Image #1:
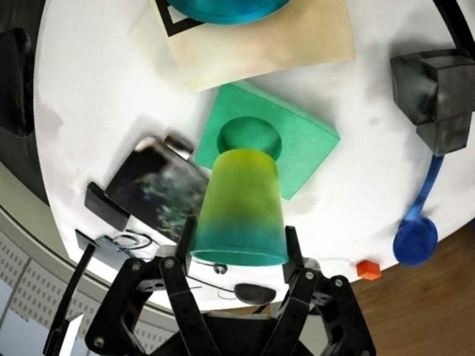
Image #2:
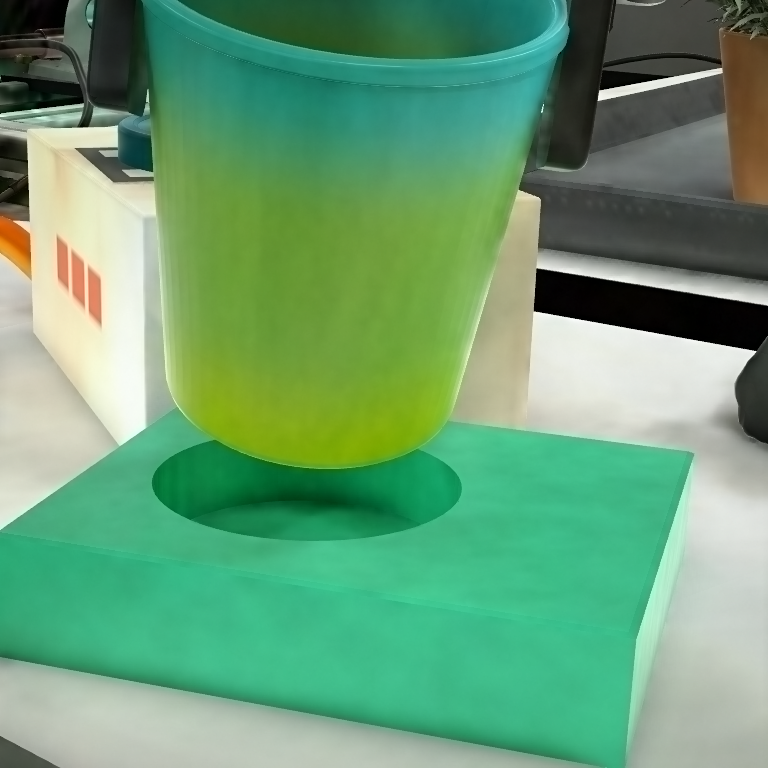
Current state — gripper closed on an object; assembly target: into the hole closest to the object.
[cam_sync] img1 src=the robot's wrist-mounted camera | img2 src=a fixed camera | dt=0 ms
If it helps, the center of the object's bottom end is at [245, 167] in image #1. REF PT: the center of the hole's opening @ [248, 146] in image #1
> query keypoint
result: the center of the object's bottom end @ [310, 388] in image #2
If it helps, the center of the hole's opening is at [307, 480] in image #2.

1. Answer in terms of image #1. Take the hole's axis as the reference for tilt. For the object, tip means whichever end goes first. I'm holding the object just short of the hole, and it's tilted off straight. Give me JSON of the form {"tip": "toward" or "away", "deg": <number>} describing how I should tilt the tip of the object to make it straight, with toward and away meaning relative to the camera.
{"tip": "away", "deg": 16}

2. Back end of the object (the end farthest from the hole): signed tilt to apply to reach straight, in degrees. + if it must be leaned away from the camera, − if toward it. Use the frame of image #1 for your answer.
-16°

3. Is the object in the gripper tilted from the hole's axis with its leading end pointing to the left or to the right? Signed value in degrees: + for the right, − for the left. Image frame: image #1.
-5

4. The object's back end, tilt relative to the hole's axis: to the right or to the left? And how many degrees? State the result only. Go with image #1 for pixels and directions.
5 degrees right

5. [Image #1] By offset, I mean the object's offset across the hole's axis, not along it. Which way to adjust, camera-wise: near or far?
Near.

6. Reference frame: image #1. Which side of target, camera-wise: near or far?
Far.
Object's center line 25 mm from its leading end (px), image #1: [243, 194]
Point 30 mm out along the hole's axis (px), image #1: [244, 167]
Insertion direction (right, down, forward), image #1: [0.15, -0.67, 0.73]
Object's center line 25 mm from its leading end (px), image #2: [324, 266]
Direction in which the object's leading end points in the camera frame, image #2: [-0.12, 0.83, 0.55]
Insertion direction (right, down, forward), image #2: [-0.04, 0.96, 0.29]
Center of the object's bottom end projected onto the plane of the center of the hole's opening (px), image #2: [308, 494]
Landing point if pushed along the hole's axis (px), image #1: [248, 152]
